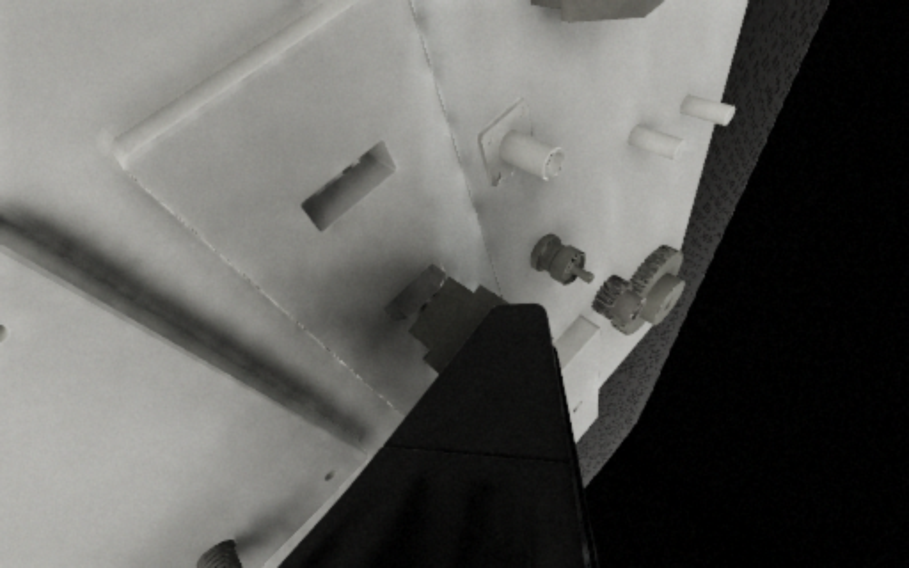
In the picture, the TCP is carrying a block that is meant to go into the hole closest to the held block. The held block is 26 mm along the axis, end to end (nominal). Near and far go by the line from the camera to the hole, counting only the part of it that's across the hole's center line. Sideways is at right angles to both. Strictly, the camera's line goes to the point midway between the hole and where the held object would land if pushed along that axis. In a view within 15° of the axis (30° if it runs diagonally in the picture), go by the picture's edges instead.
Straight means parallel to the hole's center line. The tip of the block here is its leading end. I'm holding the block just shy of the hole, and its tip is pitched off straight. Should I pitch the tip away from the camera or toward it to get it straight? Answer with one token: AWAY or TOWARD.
TOWARD
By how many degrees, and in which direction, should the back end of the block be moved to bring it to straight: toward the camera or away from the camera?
5°, away from the camera
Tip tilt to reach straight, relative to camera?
5° toward the camera.
